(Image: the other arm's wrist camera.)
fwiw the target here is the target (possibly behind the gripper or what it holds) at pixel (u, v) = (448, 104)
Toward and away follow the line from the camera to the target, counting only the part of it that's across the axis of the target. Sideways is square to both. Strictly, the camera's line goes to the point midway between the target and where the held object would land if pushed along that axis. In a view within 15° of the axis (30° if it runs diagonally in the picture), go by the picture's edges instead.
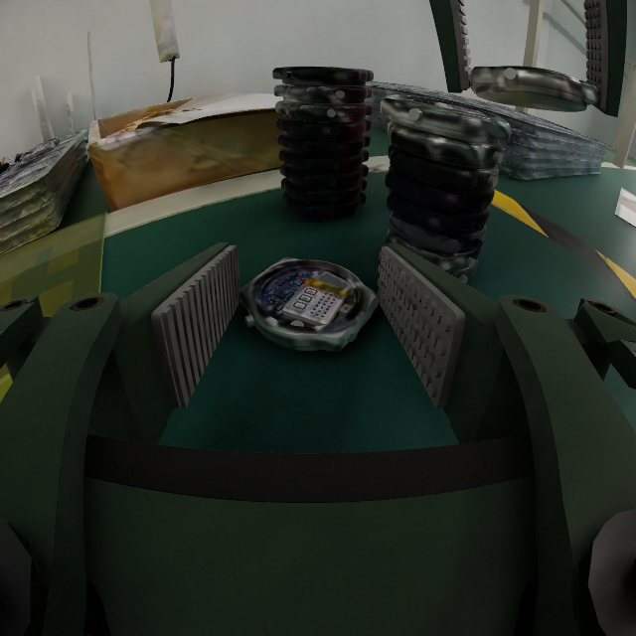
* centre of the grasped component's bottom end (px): [531, 102]
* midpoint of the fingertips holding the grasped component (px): [531, 94]
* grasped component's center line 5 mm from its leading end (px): [531, 89]
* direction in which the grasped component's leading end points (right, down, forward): [0.07, 0.86, 0.51]
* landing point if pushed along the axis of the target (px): [526, 125]

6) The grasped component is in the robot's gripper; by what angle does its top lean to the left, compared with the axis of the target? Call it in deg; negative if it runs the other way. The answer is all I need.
10.6

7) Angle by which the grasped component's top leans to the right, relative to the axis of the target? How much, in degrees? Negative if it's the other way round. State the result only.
-10.6

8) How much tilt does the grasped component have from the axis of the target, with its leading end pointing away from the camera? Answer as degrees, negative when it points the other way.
-8.7

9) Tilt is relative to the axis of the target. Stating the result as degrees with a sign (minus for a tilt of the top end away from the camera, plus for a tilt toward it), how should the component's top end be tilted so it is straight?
+8.7°
